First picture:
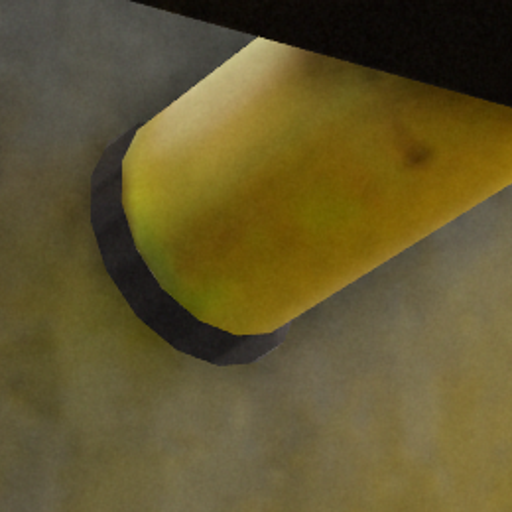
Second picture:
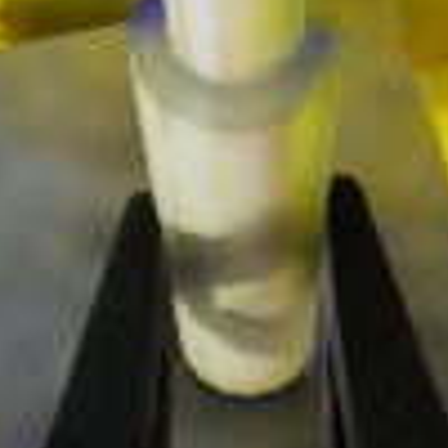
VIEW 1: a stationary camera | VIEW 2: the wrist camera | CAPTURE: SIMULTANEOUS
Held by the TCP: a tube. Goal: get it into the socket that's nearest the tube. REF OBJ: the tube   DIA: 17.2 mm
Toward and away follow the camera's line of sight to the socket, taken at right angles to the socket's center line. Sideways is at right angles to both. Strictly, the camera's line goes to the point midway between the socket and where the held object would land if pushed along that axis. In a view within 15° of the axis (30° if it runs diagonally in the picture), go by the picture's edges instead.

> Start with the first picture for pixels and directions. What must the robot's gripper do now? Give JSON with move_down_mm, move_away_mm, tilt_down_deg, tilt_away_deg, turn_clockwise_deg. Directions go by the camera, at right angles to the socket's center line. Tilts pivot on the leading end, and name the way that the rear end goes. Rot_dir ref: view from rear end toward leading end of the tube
{"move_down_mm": 0.3, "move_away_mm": -0.1, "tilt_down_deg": 0, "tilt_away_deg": -1, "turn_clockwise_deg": 0}
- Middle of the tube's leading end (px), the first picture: [211, 227]
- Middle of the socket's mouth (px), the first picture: [197, 242]
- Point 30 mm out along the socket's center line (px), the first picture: [494, 36]
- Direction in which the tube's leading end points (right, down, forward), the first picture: [-0.60, 0.31, 0.74]
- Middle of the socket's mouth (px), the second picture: [248, 335]
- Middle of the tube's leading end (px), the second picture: [247, 332]
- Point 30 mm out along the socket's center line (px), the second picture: [249, 256]
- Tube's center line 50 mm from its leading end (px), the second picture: [241, 174]
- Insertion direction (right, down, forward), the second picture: [-0.02, 0.57, 0.82]
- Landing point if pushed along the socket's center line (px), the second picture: [247, 337]
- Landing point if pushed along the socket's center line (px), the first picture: [195, 238]
